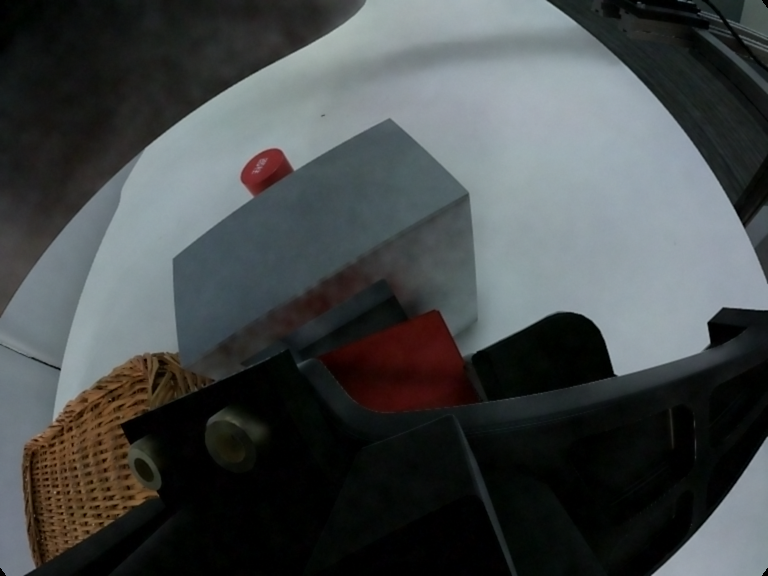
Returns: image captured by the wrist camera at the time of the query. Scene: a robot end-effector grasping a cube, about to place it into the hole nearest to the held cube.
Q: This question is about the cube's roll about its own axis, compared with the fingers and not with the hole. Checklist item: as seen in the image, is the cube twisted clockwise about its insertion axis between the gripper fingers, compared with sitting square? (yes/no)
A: Yes
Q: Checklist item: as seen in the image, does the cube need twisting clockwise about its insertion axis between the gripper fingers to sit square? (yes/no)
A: No
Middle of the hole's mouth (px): (340, 348)
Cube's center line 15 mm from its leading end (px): (392, 394)
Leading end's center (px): (377, 358)
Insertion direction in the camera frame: [-0.43, -0.75, 0.51]
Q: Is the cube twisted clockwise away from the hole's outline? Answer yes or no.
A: Yes
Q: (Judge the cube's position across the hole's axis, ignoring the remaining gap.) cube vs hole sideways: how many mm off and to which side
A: 10.6 mm, right
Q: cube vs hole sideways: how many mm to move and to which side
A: 10.6 mm, left
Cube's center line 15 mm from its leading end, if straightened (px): (395, 392)
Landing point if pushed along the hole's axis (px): (373, 349)
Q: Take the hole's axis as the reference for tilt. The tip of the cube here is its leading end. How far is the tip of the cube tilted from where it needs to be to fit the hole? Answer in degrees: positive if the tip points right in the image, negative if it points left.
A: +5°
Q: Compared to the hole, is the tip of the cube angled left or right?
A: Right.
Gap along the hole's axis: 4.0 mm
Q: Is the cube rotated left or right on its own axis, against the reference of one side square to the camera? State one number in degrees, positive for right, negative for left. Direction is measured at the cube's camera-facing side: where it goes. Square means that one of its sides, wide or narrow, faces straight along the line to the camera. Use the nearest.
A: -3
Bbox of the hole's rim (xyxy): [238, 277, 417, 392]
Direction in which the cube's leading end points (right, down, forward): [-0.35, -0.80, 0.49]
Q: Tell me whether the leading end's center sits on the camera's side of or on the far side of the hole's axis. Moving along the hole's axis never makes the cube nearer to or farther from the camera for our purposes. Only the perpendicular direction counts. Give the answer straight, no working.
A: Far side
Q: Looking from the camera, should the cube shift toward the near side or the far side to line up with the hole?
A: Near side
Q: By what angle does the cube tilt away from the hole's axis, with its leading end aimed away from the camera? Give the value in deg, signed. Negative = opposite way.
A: -2
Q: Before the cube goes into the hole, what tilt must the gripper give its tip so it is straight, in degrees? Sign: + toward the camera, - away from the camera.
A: -2°
